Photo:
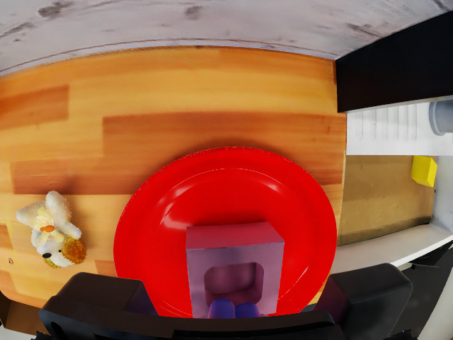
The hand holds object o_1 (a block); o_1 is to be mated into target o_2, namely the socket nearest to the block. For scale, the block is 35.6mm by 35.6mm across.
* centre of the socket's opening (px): (234, 287)
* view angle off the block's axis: 26.1°
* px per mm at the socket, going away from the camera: 1.1
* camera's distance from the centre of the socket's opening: 16.8 cm
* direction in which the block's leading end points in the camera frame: [0.01, 0.20, 0.98]
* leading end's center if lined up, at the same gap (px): (236, 295)
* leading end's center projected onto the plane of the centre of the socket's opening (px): (230, 313)
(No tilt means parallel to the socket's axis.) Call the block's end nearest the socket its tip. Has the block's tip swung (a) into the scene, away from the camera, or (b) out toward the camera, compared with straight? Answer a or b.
a
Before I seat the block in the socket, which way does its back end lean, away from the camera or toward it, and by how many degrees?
Toward the camera, by 22.3 degrees.
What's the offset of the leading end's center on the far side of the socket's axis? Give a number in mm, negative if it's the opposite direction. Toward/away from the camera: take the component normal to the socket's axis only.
25.0
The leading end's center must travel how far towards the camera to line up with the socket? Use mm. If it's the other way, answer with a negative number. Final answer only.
25.0
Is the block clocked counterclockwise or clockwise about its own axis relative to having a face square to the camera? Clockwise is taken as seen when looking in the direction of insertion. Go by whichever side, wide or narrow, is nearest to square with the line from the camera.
clockwise
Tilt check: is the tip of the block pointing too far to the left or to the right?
right
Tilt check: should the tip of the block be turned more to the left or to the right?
left
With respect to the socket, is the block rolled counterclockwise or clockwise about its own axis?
clockwise
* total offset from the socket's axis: 26.1 mm
